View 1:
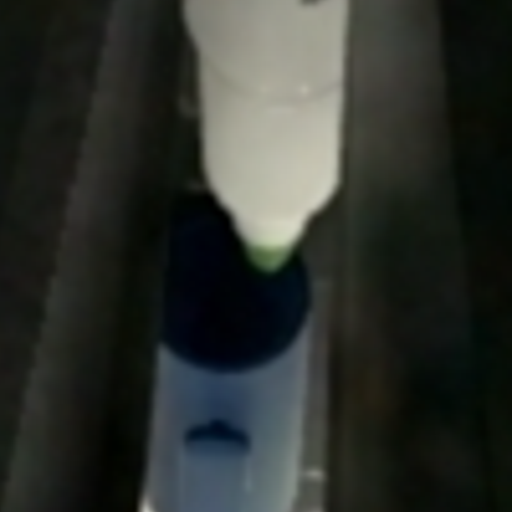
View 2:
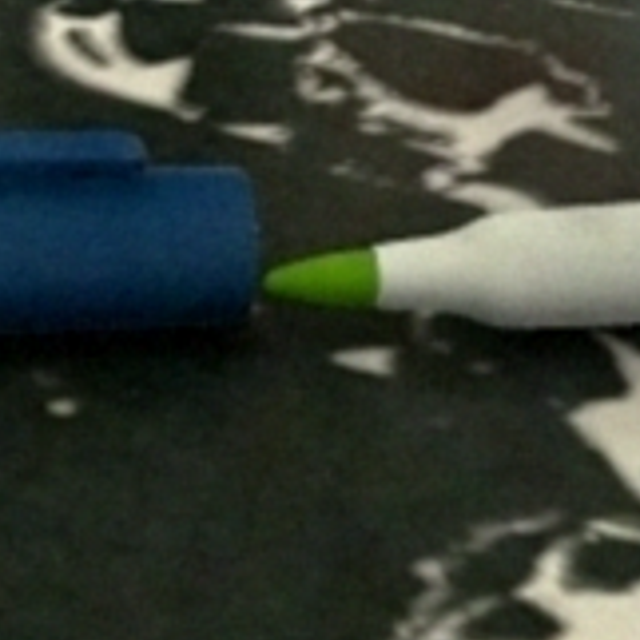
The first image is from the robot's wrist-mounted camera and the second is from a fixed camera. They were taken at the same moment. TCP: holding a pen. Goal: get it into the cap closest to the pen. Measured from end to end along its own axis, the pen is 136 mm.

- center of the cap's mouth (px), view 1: (227, 292)
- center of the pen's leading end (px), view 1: (267, 260)
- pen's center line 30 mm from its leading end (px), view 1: (278, 63)
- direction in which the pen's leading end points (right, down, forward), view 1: [-0.02, 0.51, 0.86]
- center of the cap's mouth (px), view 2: (240, 244)
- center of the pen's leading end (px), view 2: (264, 283)
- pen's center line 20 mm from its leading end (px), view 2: (545, 267)
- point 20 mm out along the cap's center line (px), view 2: (518, 236)
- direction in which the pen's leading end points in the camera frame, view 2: [-0.99, 0.05, -0.10]
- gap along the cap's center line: 1.3 mm
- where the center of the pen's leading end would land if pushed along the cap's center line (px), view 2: (245, 284)
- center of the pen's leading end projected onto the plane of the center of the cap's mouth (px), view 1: (267, 267)
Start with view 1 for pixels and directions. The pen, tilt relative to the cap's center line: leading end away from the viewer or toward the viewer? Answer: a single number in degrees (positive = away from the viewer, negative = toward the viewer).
1
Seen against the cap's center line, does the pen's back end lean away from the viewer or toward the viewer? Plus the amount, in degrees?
toward, 1°
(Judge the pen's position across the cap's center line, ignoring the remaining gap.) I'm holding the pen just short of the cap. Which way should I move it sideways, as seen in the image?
Left.
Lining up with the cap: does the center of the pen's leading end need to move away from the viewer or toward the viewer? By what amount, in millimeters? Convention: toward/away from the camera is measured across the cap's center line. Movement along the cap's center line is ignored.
toward, 1.8 mm
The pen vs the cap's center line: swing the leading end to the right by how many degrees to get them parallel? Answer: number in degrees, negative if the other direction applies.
0
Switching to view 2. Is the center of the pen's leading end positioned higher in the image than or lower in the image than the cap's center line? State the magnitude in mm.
lower, 2.8 mm
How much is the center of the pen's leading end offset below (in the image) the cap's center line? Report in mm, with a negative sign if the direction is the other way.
2.8
